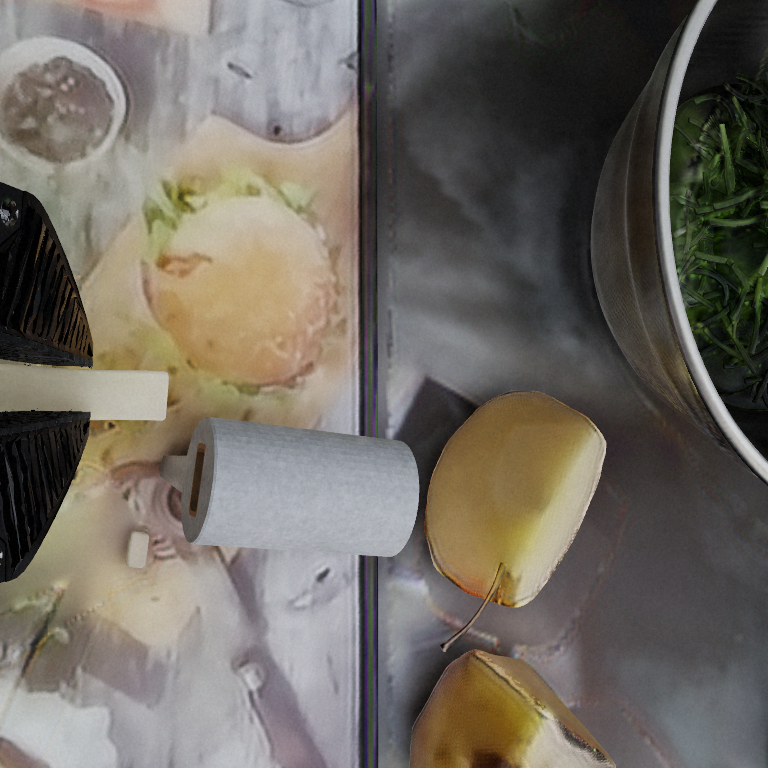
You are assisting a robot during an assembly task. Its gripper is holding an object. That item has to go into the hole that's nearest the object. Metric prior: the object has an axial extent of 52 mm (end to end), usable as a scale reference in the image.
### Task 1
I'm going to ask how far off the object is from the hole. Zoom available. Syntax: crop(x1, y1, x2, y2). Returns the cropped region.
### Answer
crop(0, 230, 320, 550)
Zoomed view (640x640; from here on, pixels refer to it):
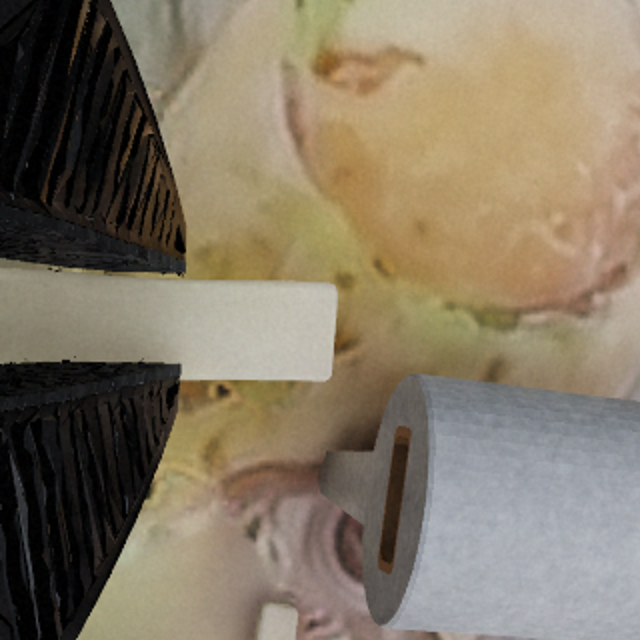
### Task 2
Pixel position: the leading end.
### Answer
[334, 332]
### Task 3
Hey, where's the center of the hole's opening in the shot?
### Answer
[394, 499]
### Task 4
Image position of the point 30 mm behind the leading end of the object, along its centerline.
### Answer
[59, 322]
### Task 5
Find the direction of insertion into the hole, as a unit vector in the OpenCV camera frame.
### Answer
[0.90, 0.14, 0.41]
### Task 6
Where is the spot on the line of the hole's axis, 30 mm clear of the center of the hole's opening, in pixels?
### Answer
[125, 473]
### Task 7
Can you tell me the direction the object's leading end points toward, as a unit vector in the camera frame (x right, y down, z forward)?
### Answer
[0.92, 0.04, 0.38]
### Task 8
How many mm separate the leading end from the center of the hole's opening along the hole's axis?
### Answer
9.0 mm
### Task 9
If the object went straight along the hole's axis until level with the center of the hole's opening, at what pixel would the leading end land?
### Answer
[410, 342]
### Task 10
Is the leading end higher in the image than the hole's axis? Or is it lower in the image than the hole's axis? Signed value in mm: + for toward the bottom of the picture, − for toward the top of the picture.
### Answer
-18.6
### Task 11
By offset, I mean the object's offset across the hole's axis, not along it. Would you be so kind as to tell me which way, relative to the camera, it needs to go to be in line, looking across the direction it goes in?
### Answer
Toward the camera
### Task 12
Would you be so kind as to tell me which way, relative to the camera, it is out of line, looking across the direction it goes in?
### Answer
Away from the camera
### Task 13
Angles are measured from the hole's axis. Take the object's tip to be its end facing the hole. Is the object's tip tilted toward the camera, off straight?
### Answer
Yes.
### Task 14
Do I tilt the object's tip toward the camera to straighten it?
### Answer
No.
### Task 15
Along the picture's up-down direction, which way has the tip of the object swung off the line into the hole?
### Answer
Upward
